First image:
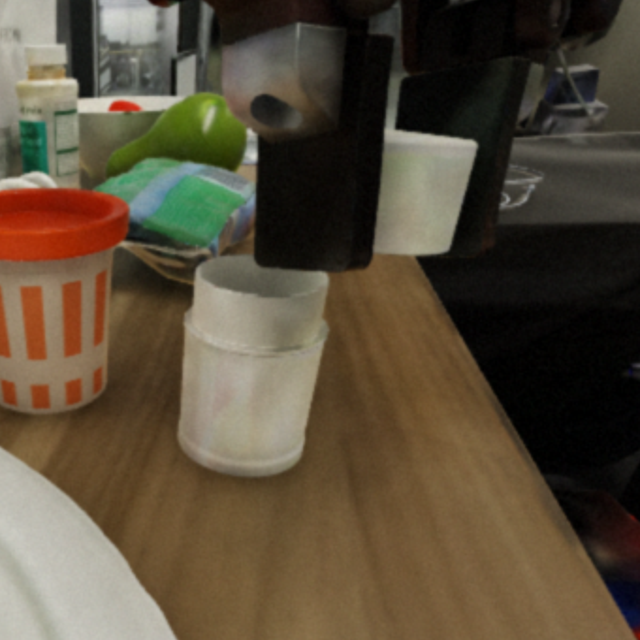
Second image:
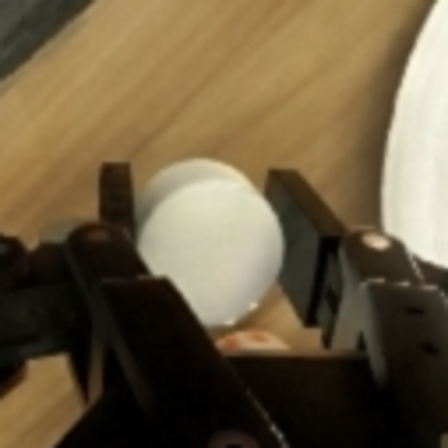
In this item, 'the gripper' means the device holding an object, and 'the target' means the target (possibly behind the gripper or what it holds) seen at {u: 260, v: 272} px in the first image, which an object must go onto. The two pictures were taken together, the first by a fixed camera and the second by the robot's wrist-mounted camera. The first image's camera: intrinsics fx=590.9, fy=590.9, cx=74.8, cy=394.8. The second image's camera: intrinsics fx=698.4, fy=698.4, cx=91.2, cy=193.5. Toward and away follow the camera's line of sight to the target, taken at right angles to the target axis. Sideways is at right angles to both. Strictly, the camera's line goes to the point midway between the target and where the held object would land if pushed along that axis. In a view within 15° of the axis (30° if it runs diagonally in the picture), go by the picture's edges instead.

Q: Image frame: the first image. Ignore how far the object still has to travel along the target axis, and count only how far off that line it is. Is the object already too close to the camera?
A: Yes
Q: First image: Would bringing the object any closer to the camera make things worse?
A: Yes
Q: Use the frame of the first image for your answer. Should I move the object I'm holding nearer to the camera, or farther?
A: I should move it farther.
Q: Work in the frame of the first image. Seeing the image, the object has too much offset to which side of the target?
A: The right
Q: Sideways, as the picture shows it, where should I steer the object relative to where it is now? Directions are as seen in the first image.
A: Further left
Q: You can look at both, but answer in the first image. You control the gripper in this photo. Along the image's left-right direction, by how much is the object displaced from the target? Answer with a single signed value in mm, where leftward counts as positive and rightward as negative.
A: -18.9 mm
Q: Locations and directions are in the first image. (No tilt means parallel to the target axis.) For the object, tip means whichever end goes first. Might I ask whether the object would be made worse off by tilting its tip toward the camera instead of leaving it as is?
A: Yes
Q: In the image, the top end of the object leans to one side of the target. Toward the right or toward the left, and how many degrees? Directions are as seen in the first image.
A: Toward the right, 2°
